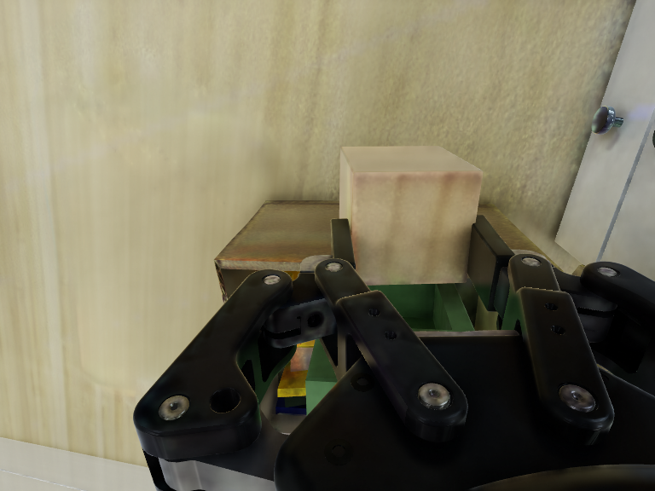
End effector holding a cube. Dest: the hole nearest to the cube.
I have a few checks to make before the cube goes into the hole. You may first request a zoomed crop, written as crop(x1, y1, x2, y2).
crop(200, 130, 560, 490)
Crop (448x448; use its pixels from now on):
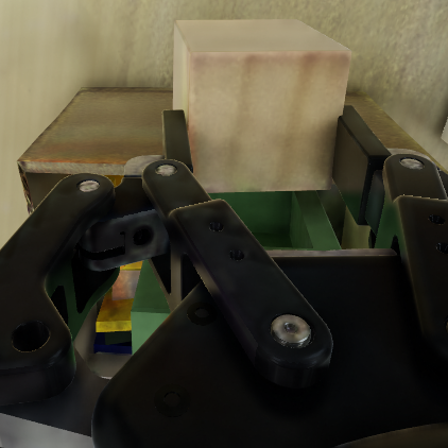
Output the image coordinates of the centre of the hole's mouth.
(240, 212)
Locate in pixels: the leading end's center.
(242, 158)
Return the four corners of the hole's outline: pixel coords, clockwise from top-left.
(184, 183), (292, 186), (313, 248), (175, 243)
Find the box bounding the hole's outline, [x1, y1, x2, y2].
[175, 183, 313, 248]
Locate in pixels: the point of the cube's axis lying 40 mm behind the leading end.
(250, 51)
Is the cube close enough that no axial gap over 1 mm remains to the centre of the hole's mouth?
no
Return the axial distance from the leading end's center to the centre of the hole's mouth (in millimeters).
28 mm
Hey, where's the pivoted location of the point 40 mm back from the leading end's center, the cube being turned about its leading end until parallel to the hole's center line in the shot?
(247, 49)
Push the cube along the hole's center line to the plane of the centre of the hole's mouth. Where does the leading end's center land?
(239, 225)
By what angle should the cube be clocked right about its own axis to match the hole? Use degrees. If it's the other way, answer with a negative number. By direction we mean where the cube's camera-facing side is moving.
-9
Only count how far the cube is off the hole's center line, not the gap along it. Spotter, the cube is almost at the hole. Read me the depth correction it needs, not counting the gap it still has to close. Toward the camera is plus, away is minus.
-12 mm
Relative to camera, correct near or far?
Far
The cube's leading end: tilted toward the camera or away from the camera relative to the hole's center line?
away
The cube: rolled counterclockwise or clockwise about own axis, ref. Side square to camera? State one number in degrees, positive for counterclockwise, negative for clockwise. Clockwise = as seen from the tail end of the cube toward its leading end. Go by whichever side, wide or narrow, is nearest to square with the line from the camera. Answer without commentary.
14
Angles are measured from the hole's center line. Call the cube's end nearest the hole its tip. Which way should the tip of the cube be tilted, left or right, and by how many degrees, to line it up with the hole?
Right, 2 degrees
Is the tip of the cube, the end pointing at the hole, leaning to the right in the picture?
No
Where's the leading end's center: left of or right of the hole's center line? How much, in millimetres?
0 mm
